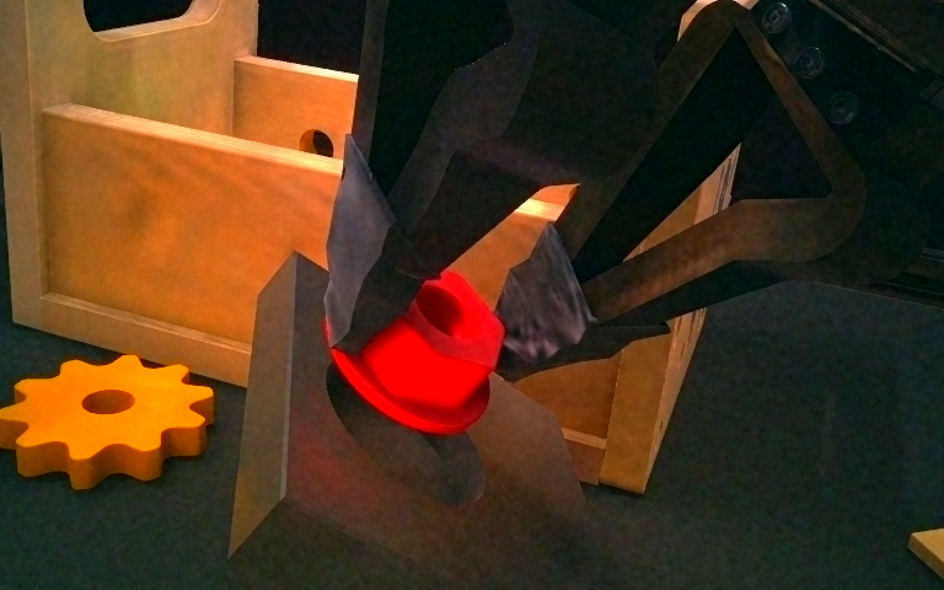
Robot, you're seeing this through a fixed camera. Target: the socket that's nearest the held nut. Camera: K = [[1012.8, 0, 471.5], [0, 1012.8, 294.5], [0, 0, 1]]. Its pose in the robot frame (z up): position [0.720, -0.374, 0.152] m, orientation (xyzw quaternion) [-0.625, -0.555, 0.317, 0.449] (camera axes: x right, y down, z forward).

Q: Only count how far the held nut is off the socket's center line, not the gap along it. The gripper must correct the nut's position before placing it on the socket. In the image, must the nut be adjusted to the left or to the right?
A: To the right
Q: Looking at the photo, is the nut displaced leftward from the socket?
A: Yes
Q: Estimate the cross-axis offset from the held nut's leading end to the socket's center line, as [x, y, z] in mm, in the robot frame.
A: [2.4, 7.0, -4.8]
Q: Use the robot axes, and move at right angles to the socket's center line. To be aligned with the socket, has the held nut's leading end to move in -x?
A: no
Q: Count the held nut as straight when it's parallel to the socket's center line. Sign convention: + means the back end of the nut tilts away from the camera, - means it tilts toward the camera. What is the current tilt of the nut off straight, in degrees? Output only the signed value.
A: -11
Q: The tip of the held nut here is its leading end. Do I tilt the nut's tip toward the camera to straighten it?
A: Yes.
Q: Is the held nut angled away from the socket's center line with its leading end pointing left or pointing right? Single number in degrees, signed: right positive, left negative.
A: 1
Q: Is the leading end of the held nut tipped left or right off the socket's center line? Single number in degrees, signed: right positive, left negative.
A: 1
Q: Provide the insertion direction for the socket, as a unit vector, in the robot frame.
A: [-0.10, -0.54, -0.84]
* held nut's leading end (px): [405, 359]
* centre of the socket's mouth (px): [408, 426]
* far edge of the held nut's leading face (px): [439, 323]
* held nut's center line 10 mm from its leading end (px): [435, 324]
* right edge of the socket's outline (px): [482, 493]
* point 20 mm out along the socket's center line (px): [475, 352]
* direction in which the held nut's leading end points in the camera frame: [-0.56, 0.66, 0.49]
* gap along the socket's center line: 10.4 mm
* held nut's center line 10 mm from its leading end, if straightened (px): [439, 321]
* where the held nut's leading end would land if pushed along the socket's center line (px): [371, 398]
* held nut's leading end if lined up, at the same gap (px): [442, 388]
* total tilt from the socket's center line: 11°
